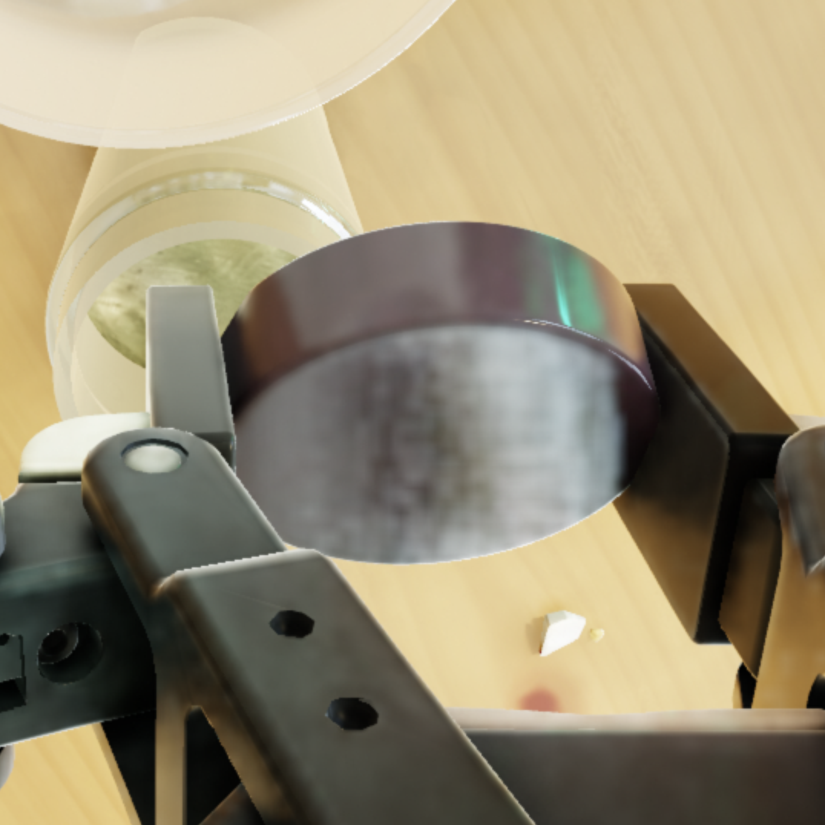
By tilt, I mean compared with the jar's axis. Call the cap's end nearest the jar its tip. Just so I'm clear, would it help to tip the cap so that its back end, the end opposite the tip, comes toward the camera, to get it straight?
Yes

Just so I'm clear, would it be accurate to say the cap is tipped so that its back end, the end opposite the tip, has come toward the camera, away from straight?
No

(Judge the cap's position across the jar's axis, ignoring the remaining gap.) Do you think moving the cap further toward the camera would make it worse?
Yes

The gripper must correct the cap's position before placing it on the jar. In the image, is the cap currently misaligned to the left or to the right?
To the right

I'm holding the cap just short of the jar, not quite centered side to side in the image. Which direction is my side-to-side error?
Rightward.

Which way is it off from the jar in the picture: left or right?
Right
